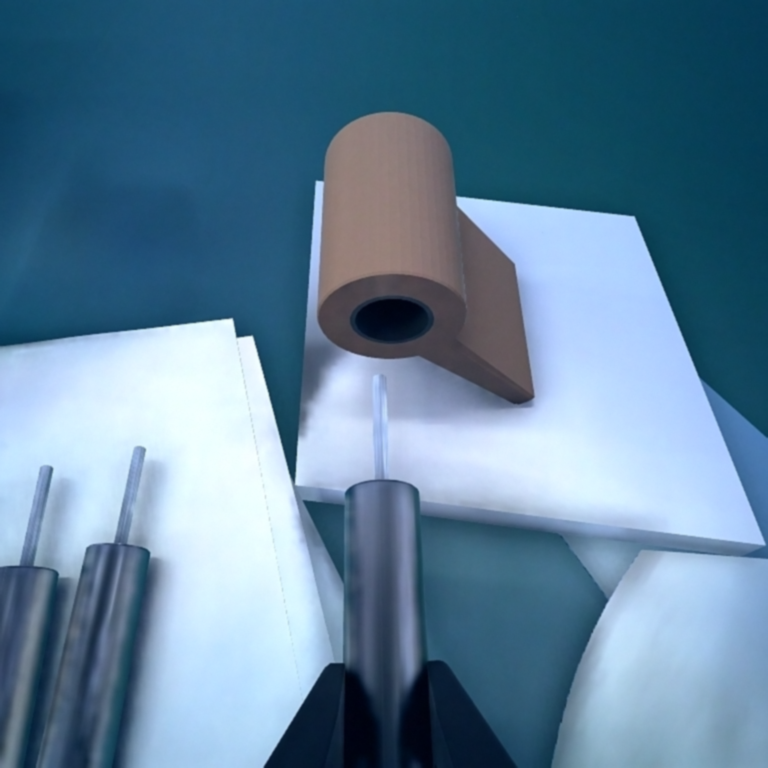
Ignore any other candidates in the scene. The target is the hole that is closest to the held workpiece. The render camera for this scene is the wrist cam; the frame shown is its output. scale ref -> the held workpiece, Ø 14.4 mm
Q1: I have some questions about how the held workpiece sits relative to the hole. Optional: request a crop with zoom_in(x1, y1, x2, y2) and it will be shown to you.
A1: zoom_in(210, 240, 620, 650)
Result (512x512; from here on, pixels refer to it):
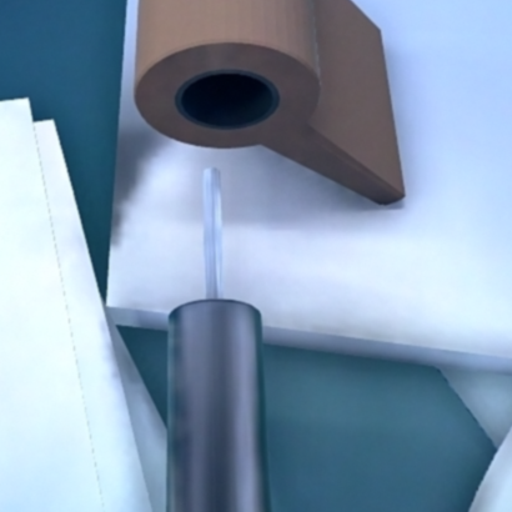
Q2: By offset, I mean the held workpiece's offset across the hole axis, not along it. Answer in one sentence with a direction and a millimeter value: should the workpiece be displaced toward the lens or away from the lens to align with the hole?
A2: It should be displaced 5 mm toward the lens.
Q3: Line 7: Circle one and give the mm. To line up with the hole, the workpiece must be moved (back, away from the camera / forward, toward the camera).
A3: Forward, toward the camera, 5 mm
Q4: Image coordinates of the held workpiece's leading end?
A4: x=211, y=170
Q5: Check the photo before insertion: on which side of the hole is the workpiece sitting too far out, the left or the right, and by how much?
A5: The left, 3 mm
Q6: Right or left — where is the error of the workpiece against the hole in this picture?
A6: Left
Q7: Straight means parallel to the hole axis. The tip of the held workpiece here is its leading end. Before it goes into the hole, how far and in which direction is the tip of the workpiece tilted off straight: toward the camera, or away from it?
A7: 2° away from the camera
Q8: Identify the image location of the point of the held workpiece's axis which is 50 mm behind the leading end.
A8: x=218, y=474
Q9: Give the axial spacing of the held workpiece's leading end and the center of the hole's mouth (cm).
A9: 1.1 cm
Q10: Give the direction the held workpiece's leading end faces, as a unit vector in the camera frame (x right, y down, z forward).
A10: [-0.02, -0.86, 0.51]
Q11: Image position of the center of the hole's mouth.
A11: x=227, y=101
